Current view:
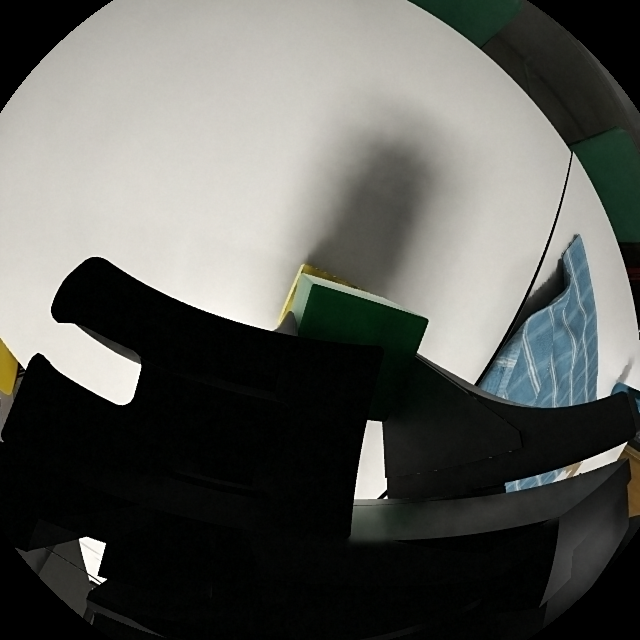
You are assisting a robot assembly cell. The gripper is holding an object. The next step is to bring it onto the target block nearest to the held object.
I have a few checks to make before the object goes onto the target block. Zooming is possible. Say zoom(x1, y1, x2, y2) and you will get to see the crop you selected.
zoom(200, 180, 410, 390)
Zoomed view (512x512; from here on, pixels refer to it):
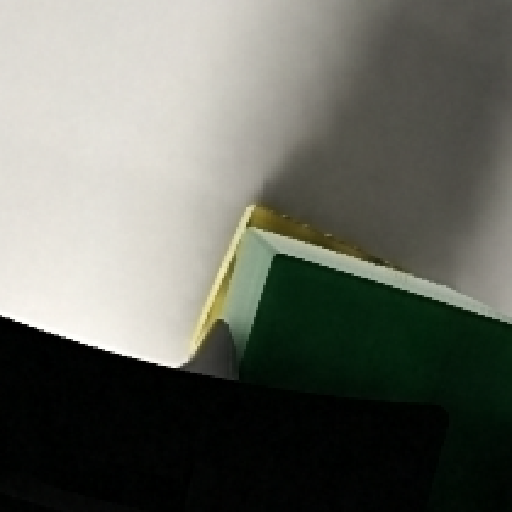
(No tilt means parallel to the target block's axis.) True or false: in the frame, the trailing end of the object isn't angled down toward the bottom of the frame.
False
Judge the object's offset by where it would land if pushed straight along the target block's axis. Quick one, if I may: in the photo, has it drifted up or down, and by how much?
Down, 3.5 mm
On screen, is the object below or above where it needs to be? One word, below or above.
below
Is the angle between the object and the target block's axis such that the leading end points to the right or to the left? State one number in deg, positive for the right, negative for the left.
-2
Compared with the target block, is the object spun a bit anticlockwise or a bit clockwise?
anticlockwise
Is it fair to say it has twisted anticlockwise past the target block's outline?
Yes
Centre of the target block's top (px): [301, 321]
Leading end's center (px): [319, 360]
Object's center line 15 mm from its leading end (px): [333, 380]
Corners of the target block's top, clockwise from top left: [255, 202], [416, 275], [344, 431], [184, 368]
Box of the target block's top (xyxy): [184, 202, 416, 431]
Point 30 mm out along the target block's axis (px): [318, 342]
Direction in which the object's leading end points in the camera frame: [-0.15, -0.25, 0.96]
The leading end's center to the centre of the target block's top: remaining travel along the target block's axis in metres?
Unclear from nearly end-on: probably 0.0210 to 0.0400 m. A look from the side would settle it.
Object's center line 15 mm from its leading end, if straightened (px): [330, 376]
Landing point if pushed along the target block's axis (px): [300, 333]
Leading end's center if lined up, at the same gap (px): [321, 345]
